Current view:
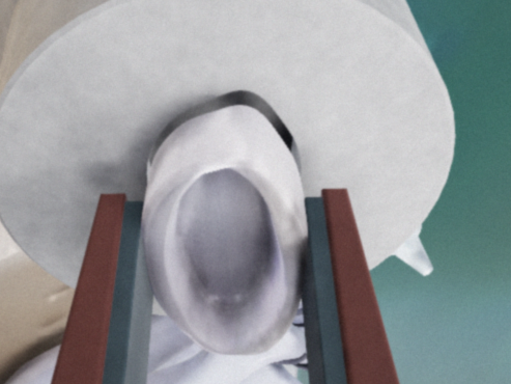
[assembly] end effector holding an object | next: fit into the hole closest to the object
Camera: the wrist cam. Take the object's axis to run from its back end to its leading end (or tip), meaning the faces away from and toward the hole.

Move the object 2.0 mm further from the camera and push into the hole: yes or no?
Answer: No. Tilt the object's back end 5° to the right and 2° further from the camera, pivoting on its leading end. Then make that move, and guide it straight in.
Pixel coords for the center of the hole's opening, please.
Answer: [225, 193]
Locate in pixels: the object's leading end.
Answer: [225, 208]
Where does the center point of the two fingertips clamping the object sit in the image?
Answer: [225, 240]
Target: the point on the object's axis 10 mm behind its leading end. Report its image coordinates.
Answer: [225, 248]
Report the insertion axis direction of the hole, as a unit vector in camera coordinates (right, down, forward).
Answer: [-0.09, -0.77, 0.63]
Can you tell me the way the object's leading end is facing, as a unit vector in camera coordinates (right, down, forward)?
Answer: [-0.01, -0.75, 0.66]
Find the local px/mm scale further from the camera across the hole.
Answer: 3.6
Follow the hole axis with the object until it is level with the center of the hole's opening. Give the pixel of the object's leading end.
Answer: [223, 186]
